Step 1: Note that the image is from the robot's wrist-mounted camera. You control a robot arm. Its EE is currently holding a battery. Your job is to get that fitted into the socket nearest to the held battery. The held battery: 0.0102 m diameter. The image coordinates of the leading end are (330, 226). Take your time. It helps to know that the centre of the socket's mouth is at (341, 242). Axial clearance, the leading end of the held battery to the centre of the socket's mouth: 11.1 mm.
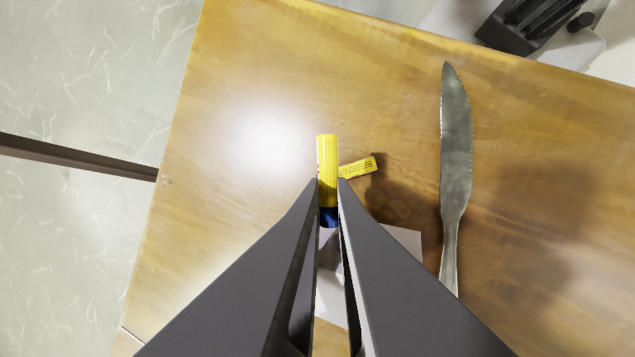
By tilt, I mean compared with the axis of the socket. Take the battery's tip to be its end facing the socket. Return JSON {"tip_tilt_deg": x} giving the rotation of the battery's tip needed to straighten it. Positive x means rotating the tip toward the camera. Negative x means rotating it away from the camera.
{"tip_tilt_deg": -21}
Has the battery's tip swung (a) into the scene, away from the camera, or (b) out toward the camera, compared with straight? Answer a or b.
b
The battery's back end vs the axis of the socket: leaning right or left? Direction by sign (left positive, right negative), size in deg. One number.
0
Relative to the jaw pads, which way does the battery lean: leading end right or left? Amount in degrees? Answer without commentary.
0 deg
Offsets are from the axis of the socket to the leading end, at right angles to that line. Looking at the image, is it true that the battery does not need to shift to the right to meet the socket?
No
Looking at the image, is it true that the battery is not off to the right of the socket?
Yes
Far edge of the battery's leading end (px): (330, 223)
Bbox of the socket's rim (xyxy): [328, 233, 354, 253]
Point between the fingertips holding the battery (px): (328, 186)
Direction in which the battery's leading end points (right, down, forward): [0.04, 1.00, 0.09]
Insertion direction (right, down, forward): [0.06, 0.90, 0.44]
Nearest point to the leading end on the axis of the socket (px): (341, 225)
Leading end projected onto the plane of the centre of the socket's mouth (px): (330, 243)
